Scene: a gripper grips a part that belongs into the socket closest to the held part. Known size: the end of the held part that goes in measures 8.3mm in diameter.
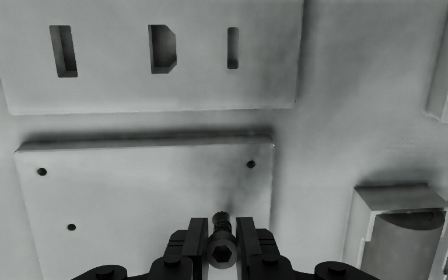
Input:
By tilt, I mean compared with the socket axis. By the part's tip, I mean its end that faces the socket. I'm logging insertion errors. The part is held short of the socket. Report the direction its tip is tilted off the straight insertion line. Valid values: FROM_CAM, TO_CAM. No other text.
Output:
FROM_CAM
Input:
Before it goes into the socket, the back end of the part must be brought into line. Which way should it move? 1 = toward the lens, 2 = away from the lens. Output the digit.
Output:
2
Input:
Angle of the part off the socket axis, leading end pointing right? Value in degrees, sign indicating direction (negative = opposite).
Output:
+4
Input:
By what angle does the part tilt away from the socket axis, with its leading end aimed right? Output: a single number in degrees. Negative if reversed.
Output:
+4
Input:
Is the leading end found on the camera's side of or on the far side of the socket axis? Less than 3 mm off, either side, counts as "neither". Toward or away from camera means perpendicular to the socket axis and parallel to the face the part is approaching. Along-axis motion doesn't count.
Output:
neither
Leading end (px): (222, 227)
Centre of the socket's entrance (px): (221, 219)
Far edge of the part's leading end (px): (223, 236)
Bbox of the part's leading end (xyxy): [213, 218, 231, 236]
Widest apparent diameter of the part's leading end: 18 px
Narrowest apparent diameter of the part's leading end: 17 px
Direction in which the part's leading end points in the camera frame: [0.01, -0.13, 0.99]
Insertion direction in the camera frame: [-0.09, -0.40, 0.91]
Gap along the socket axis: 0.65 cm
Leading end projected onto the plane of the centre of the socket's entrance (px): (221, 219)
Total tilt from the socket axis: 17°
